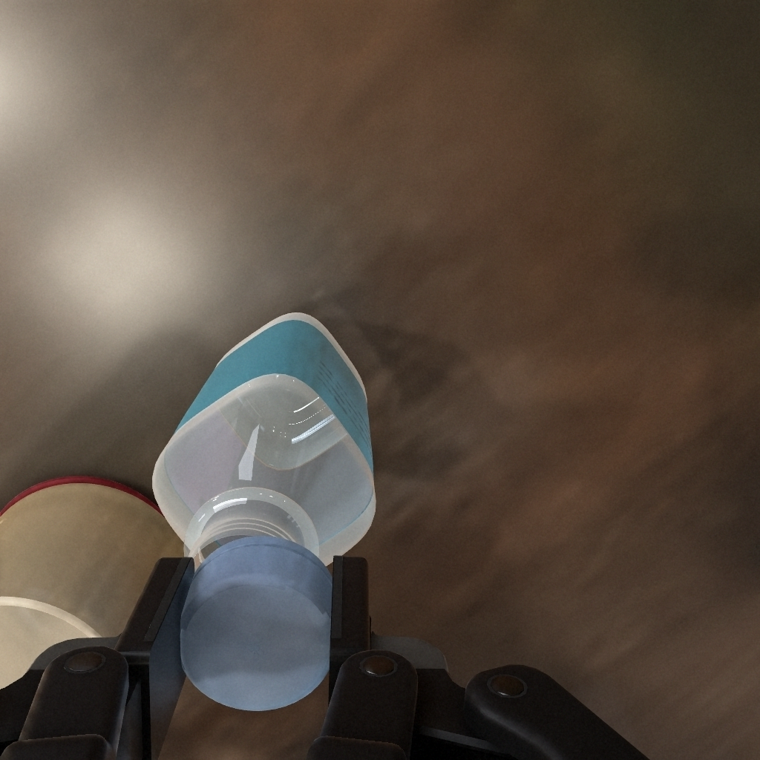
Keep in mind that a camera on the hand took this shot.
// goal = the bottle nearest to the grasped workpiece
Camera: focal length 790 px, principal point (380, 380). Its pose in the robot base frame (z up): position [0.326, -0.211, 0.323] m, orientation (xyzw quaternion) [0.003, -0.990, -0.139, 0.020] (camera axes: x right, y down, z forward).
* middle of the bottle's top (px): (243, 585)
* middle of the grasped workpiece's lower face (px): (263, 601)
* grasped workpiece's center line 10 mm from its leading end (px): (258, 629)
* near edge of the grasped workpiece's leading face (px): (277, 535)
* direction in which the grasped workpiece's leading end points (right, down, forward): [-0.05, -0.29, 0.96]
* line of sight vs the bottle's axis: 31.2°
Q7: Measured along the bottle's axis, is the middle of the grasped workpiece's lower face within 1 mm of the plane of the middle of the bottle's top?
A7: no
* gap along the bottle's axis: 9 mm
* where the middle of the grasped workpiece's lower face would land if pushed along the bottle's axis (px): (267, 577)
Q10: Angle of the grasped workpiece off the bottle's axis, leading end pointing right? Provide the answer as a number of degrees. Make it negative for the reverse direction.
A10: -0.8
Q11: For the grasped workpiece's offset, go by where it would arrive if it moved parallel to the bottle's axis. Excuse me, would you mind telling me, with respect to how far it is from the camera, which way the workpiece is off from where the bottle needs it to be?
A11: Too near the camera
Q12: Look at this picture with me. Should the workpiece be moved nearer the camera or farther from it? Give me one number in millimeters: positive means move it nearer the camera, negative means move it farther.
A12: -3 mm
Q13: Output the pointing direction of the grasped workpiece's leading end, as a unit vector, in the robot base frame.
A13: [0.01, -0.01, -1.00]
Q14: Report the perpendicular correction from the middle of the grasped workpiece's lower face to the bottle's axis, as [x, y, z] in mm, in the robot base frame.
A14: [5.4, 1.9, 0.0]
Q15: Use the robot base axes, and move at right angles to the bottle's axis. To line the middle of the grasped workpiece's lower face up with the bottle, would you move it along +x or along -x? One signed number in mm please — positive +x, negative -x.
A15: 5
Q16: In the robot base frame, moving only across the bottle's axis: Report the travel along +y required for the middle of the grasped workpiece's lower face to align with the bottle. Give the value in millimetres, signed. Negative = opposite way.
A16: 2
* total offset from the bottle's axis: 6 mm
